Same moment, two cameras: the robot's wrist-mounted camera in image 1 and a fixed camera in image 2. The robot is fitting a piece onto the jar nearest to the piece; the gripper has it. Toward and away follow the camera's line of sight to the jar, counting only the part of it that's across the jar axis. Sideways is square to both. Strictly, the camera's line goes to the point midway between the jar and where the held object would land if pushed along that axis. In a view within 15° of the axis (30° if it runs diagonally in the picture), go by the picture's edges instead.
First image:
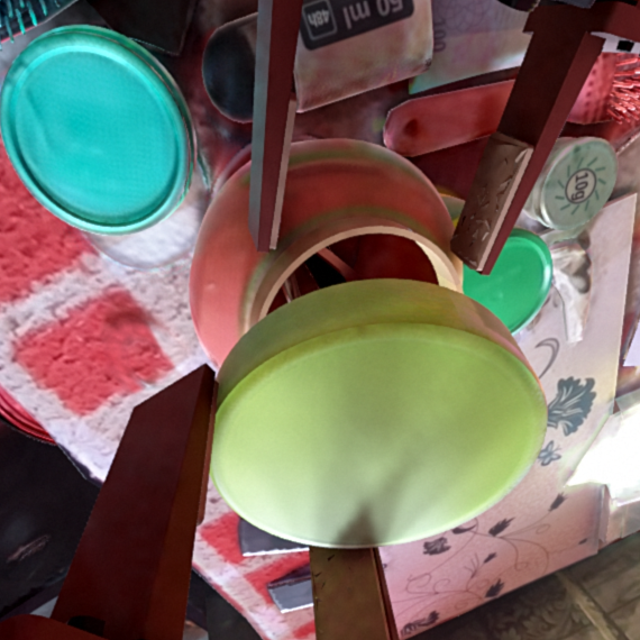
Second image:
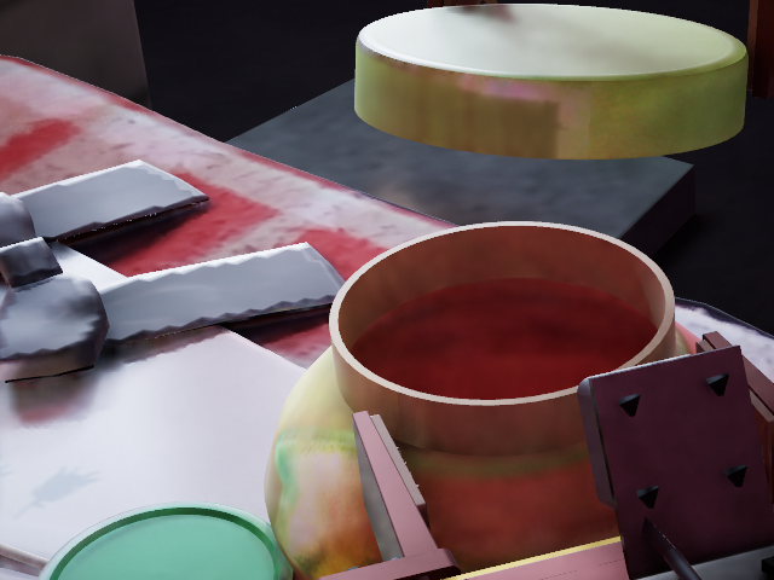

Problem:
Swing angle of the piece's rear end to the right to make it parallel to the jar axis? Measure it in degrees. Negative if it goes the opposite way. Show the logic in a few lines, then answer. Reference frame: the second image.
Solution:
Leading end at (547, 111)
10 mm back along its center line: (550, 65)
If it were straight, that would be at (545, 69)
The difference has a component of 5.0 px to the right
At about 4.66 px/mm, that's 5.0 / 4.66 = 1.1 mm
Its rear end leans asin(1.1 / 10) = 6° that way, so its leading end points to the left
So: -6

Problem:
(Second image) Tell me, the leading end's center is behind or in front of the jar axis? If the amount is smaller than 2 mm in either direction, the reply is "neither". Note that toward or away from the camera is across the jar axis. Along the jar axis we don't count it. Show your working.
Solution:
The second image: leading end at (547, 111), jar at (500, 306)
The first image: leading end at (365, 419), jar at (363, 341)
Let g be the gap along the axis, d the offset away from the second image's camera, and s the offset to the right in the second image
s ≈ 13.3 mm
In the second image it looks 41.6 mm out along the axis: 0.85 g + 0.53 d - 0.01 s = 41.6
In the first image it looks -12.5 mm across the axis (right is positive): -0.89 d - 0.45 s = -12.5
Solving: g = 44.5 mm, d = 7.3 mm
So: behind

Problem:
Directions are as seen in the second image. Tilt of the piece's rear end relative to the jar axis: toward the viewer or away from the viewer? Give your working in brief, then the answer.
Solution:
Leading end at (547, 111)
10 mm back along its center line: (550, 65)
If it were straight, that would be at (545, 69)
The difference has a component of 4.5 px away from the viewer
At about 1.98 px/mm, that's 4.5 / 1.98 = 2.3 mm
Its rear end leans asin(2.3 / 10) = 13° that way, so its leading end points toward the viewer
So: away

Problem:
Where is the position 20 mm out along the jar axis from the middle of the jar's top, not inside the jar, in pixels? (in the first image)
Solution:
(383, 368)

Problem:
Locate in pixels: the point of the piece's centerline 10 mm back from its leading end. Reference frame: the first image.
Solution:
(370, 446)

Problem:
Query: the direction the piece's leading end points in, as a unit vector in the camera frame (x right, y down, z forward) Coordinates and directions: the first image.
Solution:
[-0.03, -0.70, 0.71]

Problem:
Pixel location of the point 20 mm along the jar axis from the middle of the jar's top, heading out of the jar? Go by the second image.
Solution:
(494, 229)

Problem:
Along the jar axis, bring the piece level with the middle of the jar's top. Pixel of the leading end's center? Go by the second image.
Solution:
(557, 285)

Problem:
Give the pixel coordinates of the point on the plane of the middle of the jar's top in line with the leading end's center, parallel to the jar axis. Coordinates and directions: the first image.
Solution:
(322, 347)
